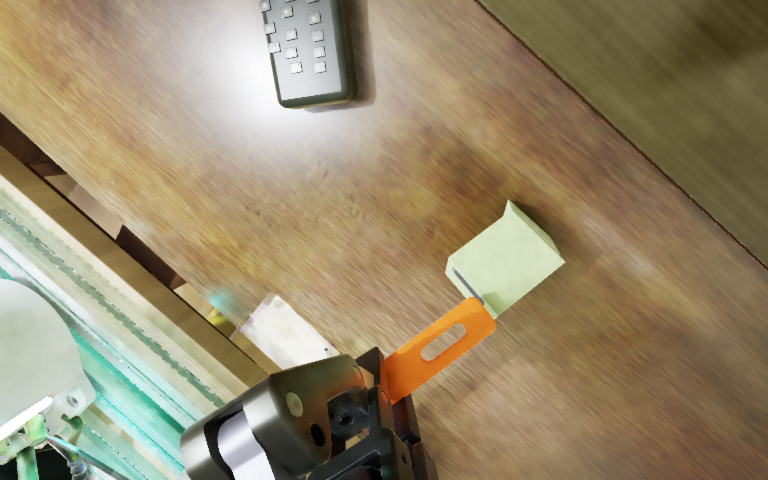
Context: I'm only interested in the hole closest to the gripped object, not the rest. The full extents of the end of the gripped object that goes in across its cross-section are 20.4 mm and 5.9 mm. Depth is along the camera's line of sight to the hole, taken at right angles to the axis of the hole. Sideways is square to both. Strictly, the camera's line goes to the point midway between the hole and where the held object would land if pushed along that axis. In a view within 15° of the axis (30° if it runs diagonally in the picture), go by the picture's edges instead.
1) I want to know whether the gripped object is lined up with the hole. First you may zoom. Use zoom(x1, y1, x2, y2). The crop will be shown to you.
zoom(370, 180, 640, 450)
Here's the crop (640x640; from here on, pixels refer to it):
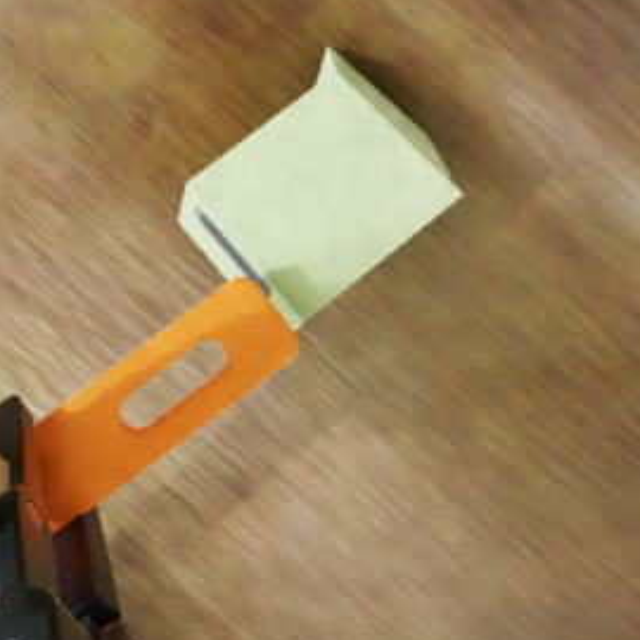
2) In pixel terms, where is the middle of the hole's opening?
x=231, y=251
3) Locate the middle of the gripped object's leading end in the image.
x=274, y=308
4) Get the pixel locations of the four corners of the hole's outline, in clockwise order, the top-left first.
x=202, y=211, x=265, y=284, x=260, y=291, x=199, y=220
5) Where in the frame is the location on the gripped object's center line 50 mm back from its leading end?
x=86, y=450
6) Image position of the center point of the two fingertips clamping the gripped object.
x=15, y=470
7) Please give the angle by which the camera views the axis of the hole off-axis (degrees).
75.8°
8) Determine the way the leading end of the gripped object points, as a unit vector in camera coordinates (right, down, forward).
[0.81, -0.58, 0.06]
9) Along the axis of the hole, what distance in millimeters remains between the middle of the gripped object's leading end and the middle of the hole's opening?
5.6 mm
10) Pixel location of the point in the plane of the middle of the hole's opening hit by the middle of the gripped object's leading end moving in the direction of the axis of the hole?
x=294, y=292
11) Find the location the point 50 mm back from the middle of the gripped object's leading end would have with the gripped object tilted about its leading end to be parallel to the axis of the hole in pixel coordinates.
x=88, y=455
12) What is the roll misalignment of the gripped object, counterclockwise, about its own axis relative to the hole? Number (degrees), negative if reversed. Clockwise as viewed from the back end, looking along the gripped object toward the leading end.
-6.2
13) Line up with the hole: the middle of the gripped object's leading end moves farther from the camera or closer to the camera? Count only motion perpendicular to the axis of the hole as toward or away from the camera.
farther
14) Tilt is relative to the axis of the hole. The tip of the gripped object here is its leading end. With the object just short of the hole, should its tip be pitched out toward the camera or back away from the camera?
Back away from the camera
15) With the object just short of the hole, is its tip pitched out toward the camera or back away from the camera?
Out toward the camera
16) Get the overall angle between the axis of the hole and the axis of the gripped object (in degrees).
4.3°
